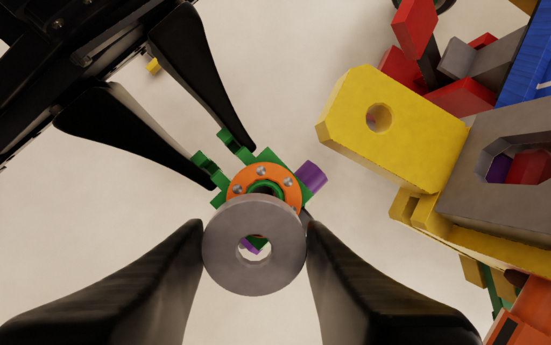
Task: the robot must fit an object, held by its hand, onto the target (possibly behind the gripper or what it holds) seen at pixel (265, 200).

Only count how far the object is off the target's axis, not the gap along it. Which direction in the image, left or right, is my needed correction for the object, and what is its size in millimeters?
Right, 6 mm
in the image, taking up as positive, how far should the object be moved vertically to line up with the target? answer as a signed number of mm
+18 mm
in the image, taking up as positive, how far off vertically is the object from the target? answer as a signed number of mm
-18 mm
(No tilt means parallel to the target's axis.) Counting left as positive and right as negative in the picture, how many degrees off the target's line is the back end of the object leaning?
4°
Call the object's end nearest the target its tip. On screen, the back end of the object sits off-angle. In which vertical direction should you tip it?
Up
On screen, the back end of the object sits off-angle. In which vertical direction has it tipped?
Down
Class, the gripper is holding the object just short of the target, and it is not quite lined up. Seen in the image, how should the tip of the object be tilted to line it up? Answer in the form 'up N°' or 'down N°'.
down 13°
